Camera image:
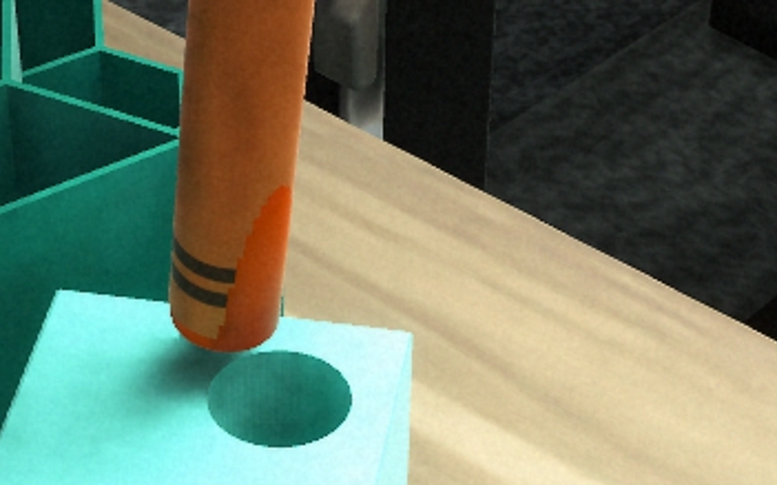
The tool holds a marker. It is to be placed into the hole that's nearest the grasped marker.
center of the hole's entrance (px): (279, 398)
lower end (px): (224, 316)
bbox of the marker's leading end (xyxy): [169, 279, 279, 355]
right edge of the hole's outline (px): (352, 396)
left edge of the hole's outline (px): (206, 399)
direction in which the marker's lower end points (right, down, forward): [-0.20, 0.68, 0.71]
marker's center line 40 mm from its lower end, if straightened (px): (216, 67)
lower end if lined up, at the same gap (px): (279, 355)
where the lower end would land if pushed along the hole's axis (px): (226, 359)
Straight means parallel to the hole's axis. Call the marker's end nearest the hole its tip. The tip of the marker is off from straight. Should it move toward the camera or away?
toward
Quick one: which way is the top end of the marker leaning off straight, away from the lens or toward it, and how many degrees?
Toward the lens, 4°
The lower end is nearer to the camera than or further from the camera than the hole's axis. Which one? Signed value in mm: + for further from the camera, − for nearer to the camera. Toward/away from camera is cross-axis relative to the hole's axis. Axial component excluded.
8.0
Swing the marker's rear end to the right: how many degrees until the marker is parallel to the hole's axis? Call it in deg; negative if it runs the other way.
-5
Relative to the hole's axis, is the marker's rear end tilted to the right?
yes
